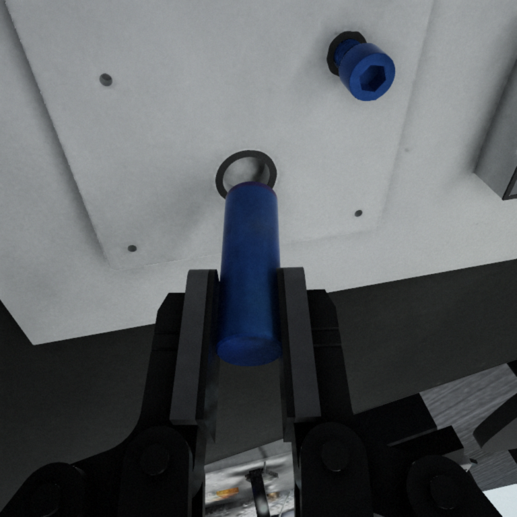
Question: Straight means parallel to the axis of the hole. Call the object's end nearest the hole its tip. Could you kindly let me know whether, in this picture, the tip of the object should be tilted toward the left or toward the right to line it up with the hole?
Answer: The tip should be tilted toward the left.
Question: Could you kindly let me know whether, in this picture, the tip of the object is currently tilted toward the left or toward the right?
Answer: The tip is tilted toward the right.
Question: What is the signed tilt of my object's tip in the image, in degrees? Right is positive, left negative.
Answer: 13°
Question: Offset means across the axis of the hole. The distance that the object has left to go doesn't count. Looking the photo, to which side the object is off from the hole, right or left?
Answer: Left
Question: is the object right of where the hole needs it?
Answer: no
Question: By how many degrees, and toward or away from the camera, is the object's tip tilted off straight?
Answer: 3 degrees, toward the camera.
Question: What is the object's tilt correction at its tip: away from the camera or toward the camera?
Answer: The tip needs 3° away from the camera.
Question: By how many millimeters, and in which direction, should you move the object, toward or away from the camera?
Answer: 5 mm away from the camera
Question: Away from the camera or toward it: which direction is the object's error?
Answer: Toward the camera.
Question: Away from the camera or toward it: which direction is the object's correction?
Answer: Away from the camera.
